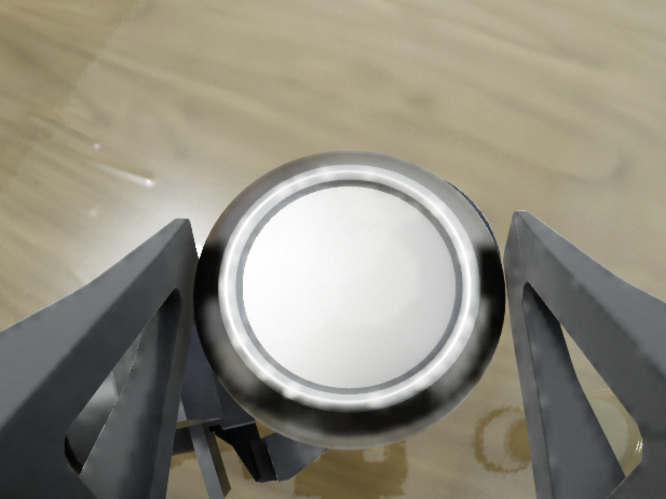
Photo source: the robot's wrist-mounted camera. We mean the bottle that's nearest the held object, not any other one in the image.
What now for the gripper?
Move the held object 10.7 mm to the right and 14.9 mm toward the top of the picture. Then guide it straight on.
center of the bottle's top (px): (390, 264)
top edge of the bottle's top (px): (387, 163)
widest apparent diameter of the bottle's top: 226 px
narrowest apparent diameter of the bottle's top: 211 px
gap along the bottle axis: 26.1 mm
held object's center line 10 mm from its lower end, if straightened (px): (349, 285)
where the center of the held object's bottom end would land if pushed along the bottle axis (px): (349, 320)
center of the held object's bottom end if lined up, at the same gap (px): (398, 230)
